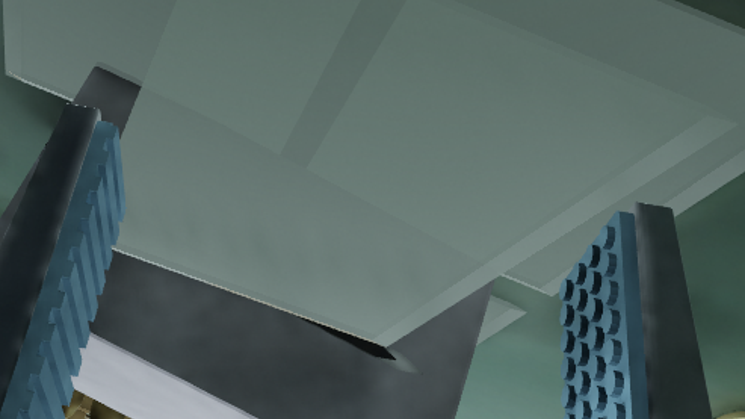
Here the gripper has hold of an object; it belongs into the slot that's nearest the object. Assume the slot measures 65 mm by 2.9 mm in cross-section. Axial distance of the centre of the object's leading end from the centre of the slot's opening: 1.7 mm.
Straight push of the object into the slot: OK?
No. Swing the object's rear end 2.2° toward the bottom of the picture, pivoting on its leading end. Turn it 8.6° clockwise, as seen from its rear end. Move the object 3.6 mm to the right and 2.7 mm toward the top of the picture. Then guide it straight in.
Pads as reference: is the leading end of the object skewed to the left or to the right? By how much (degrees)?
15.5° left
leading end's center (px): [236, 293]
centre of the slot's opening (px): [252, 284]
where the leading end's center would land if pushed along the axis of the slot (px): [234, 296]
